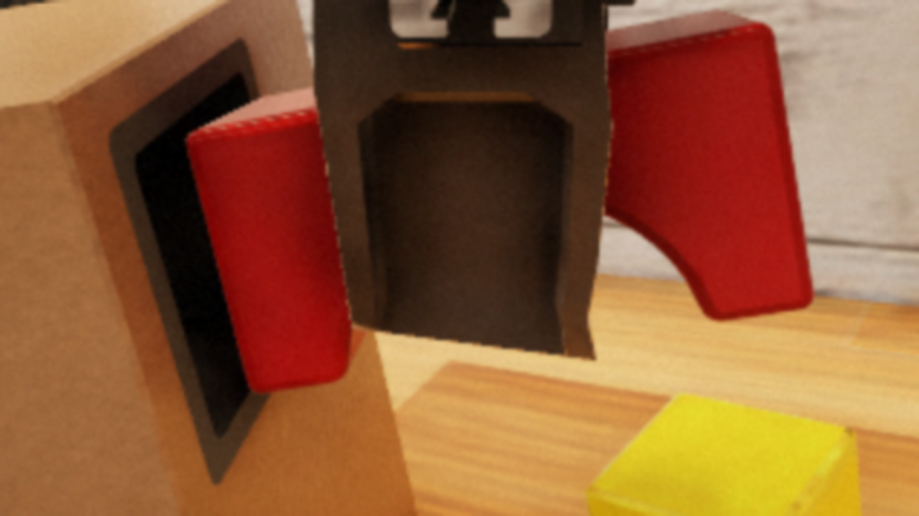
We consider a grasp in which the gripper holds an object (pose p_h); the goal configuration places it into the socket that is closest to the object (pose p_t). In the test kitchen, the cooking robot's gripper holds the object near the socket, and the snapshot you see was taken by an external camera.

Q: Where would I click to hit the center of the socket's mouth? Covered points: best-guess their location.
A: (230, 242)
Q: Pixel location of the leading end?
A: (251, 235)
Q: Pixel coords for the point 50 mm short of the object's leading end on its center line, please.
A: (669, 157)
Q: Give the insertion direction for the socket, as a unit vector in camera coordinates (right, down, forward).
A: [-0.97, 0.12, 0.21]
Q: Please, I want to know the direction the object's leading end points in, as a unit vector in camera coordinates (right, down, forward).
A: [-0.97, 0.18, 0.13]
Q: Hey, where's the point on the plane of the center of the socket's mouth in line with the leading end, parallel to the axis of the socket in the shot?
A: (230, 238)
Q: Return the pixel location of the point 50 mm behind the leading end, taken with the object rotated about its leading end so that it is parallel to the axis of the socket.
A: (675, 186)
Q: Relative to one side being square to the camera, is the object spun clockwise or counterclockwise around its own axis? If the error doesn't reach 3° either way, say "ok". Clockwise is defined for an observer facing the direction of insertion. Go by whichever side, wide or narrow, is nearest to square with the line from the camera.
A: Counterclockwise
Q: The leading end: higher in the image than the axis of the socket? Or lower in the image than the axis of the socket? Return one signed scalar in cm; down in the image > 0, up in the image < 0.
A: -0.05
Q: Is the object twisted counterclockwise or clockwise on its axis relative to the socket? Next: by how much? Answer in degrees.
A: Clockwise, 8.5°
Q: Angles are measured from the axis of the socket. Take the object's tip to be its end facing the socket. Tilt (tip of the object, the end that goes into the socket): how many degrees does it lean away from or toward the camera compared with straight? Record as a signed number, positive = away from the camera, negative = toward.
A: -4.5°
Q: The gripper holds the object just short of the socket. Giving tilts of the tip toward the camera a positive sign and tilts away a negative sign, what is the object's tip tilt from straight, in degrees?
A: +4.5°
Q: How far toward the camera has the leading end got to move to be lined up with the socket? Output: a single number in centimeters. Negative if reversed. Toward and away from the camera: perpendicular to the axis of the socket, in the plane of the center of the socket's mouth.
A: 0.01
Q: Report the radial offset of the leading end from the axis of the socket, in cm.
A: 0.05 cm
